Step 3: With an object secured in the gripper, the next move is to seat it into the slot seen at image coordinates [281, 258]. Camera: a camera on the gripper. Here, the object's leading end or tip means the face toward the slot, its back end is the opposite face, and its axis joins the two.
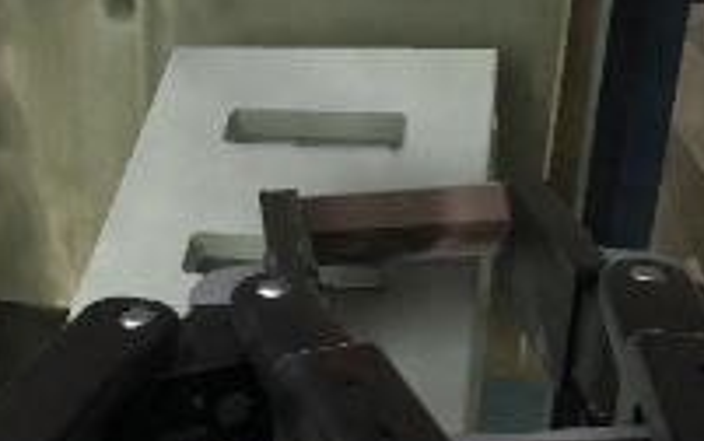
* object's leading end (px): [396, 240]
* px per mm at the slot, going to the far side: 4.0
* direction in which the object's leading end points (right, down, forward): [0.03, 0.42, 0.91]
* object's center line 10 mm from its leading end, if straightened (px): [392, 206]
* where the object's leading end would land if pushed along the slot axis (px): [397, 257]
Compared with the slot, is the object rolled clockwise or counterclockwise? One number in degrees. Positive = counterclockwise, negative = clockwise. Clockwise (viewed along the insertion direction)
15
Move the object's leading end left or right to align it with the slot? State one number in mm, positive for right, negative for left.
-22.1
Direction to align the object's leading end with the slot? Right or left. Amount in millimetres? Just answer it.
left, 22.1 mm
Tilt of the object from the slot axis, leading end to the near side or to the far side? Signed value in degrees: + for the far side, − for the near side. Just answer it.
16
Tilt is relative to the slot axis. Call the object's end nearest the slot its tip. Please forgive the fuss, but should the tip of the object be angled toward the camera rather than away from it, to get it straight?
Yes
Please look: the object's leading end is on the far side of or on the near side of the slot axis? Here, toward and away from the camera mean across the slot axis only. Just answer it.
near side
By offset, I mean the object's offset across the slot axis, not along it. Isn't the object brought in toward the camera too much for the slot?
Yes
